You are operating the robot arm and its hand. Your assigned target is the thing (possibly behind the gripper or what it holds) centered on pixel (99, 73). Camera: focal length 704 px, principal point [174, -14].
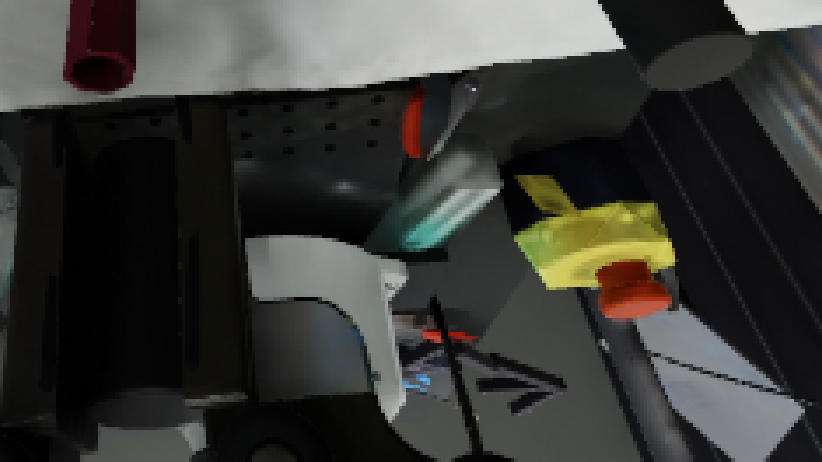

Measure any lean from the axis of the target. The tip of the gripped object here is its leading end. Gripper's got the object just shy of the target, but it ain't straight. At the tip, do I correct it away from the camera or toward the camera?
Toward

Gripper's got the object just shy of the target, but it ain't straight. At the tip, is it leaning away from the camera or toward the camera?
Away

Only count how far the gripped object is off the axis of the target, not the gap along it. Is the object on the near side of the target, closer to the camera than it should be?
No

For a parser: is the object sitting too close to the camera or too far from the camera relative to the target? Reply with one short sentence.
It is too far from the camera.

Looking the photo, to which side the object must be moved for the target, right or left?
Left

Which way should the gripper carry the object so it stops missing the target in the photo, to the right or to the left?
It should carry it to the left.

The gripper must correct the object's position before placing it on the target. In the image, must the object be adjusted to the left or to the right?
To the left
